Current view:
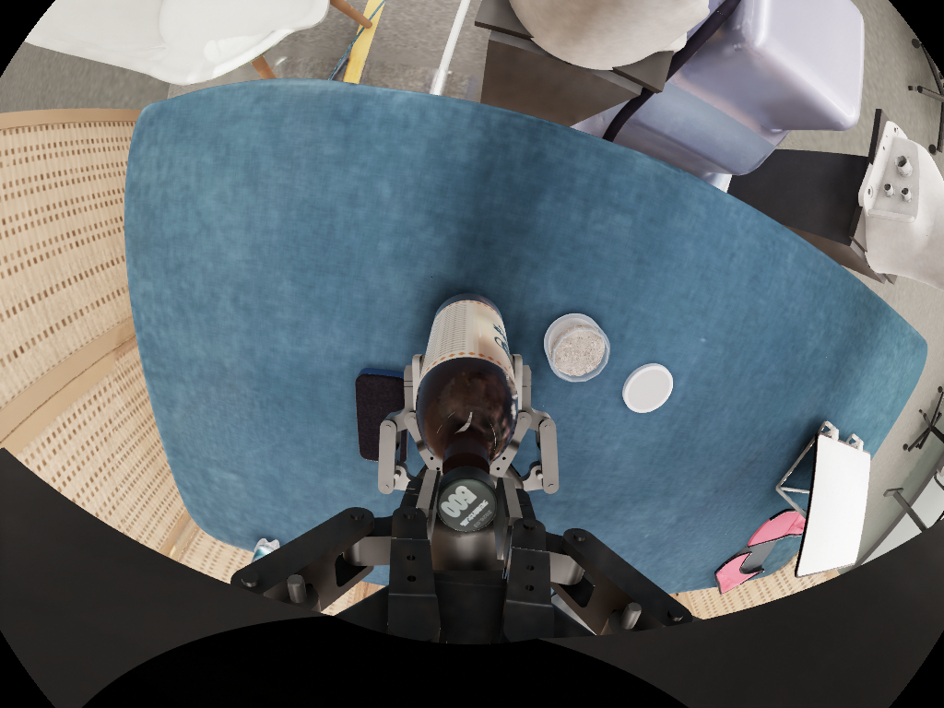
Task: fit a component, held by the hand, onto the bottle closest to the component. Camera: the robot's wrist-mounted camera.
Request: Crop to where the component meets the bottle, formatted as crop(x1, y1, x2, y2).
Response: crop(410, 430, 530, 550)
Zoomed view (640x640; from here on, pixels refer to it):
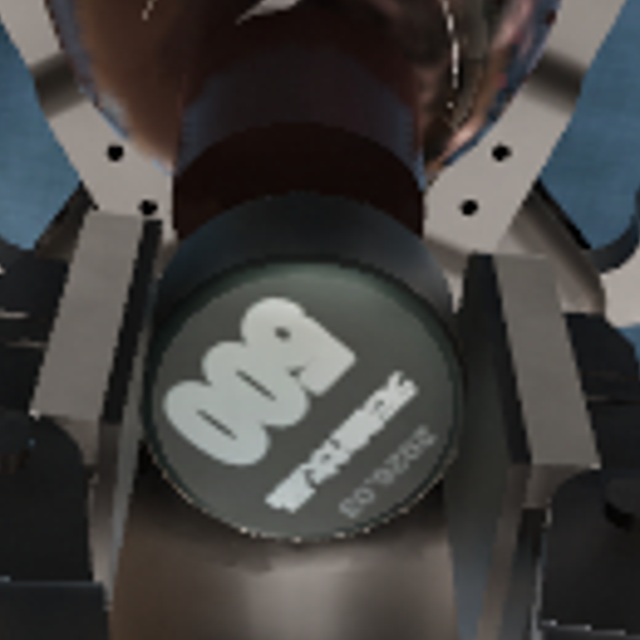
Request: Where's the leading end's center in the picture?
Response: (303, 330)
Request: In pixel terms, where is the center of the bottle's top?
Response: (298, 216)
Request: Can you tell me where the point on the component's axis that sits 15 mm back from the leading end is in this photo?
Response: (303, 404)
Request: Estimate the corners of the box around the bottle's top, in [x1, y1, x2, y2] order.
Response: [170, 122, 426, 302]
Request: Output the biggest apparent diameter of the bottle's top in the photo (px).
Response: 256 px
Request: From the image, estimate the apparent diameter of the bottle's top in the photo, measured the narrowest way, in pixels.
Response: 179 px
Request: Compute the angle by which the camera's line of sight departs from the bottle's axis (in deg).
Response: 44°
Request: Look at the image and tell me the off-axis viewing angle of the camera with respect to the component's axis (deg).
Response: 25°
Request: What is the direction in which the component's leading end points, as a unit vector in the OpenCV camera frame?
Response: [-0.01, -0.08, 1.00]
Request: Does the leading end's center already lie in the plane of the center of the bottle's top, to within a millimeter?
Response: no
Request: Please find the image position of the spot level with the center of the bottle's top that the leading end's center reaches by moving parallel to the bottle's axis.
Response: (304, 249)
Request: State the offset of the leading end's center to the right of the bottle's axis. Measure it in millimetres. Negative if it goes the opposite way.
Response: +0.6
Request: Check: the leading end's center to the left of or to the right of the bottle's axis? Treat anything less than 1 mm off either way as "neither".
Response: neither
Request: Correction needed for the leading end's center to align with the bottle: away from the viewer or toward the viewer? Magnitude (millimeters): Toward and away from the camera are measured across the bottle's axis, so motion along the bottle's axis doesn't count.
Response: toward, 4.5 mm
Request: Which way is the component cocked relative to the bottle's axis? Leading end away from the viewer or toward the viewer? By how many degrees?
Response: away, 22°
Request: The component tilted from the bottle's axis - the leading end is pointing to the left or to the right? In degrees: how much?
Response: 0°
